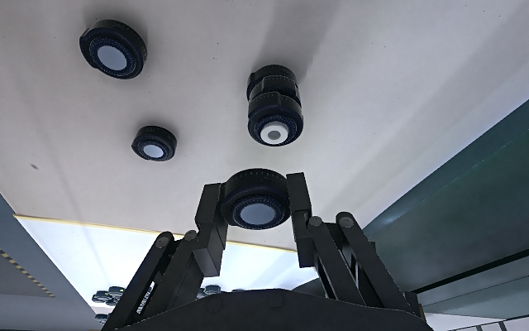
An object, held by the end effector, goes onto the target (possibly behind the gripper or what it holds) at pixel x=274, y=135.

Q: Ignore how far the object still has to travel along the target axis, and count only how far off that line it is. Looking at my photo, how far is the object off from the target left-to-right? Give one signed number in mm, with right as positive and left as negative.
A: -8.7 mm
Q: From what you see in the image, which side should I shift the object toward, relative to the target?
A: The right
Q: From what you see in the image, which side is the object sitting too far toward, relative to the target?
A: The left
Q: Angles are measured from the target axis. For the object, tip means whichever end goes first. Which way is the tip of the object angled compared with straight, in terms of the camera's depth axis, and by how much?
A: Away from the camera, 8°
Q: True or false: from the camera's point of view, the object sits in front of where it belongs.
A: True
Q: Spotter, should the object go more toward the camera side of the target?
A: No
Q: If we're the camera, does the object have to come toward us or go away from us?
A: away from us
